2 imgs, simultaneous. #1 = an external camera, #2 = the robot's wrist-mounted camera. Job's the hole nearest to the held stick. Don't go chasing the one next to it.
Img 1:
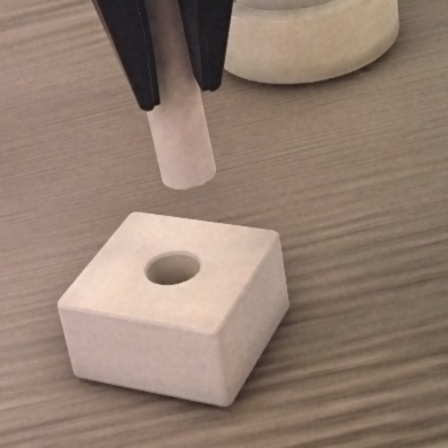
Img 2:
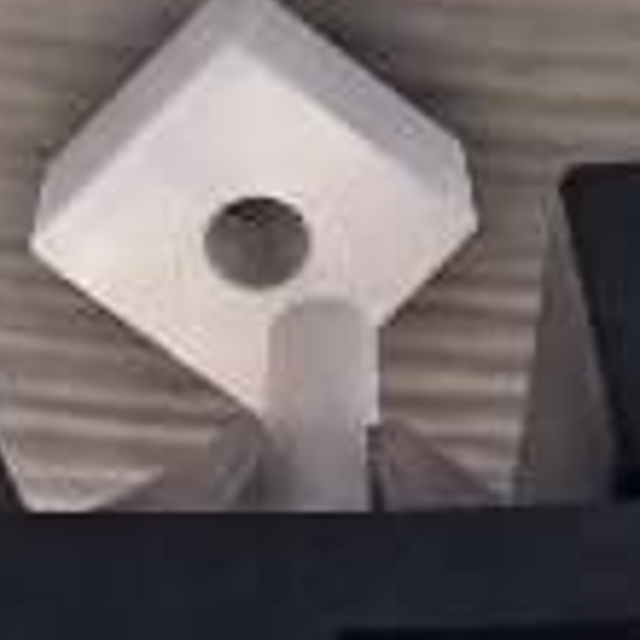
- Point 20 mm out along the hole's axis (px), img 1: [153, 168]
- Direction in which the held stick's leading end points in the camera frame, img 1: [0.24, 0.85, 0.46]
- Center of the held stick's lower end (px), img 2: [321, 342]
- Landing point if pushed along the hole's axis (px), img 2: [320, 248]
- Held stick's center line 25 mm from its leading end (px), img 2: [319, 483]
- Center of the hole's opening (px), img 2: [258, 245]
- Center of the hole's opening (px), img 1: [172, 266]
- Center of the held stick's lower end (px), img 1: [189, 177]
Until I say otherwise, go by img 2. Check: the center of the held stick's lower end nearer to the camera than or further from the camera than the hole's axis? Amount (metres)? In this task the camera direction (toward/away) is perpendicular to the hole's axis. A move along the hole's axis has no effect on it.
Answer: Further, 0.0002 m
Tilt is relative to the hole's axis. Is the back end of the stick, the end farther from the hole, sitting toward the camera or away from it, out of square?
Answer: Toward the camera
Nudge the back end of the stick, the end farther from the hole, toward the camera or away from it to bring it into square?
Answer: Away from it
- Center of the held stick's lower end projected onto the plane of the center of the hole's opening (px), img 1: [203, 258]
